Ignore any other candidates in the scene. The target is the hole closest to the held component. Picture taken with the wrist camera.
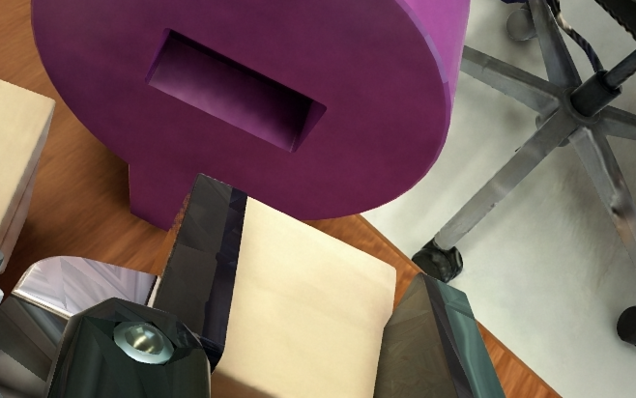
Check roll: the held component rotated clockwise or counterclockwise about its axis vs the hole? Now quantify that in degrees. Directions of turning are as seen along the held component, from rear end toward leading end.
clockwise, 1°

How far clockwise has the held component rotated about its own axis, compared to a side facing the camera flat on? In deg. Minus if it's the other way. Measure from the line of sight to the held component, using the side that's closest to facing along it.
+17

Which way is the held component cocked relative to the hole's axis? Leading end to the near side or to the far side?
far side

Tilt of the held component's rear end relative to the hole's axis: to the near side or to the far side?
near side

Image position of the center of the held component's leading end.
[295, 250]

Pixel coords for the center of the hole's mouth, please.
[233, 94]

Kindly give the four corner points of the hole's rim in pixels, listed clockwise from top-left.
[165, 26], [328, 107], [293, 154], [143, 82]

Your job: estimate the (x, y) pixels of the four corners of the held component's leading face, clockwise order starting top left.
[228, 184], [399, 266], [354, 309], [195, 235]

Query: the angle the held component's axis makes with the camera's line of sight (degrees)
51°

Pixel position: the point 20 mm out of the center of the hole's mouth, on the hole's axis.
[197, 179]

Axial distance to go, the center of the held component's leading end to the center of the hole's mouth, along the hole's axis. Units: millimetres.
27.7 mm

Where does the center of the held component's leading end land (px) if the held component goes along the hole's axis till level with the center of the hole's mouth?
[333, 124]
